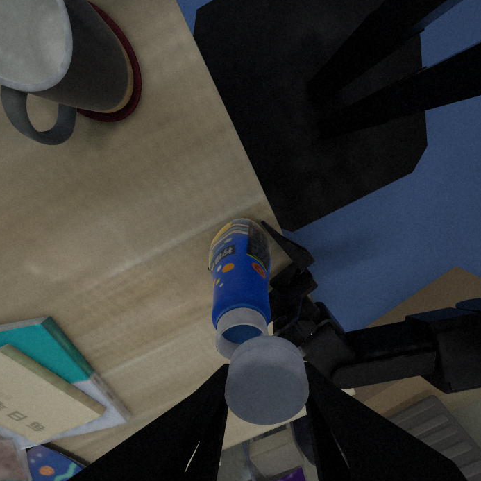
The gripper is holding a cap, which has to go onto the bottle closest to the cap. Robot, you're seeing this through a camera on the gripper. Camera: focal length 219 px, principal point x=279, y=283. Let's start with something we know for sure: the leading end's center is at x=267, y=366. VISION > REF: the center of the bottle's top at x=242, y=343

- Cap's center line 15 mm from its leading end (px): x=267, y=387
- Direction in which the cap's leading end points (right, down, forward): [-0.06, -0.33, 0.94]
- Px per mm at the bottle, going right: 1.6
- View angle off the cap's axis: 40°
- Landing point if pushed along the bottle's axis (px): x=262, y=336
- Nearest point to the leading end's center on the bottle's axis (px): x=243, y=373

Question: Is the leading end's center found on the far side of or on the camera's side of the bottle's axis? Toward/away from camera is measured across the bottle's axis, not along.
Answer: Camera's side

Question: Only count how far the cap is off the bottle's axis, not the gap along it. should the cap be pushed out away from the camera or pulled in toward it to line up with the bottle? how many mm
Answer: pushed out away from the camera, 3.2 mm

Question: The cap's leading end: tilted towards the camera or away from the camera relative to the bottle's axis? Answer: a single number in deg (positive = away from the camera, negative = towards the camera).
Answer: 10

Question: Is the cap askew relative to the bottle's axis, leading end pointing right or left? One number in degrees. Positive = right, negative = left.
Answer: 6

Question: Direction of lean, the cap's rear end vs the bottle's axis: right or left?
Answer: Left
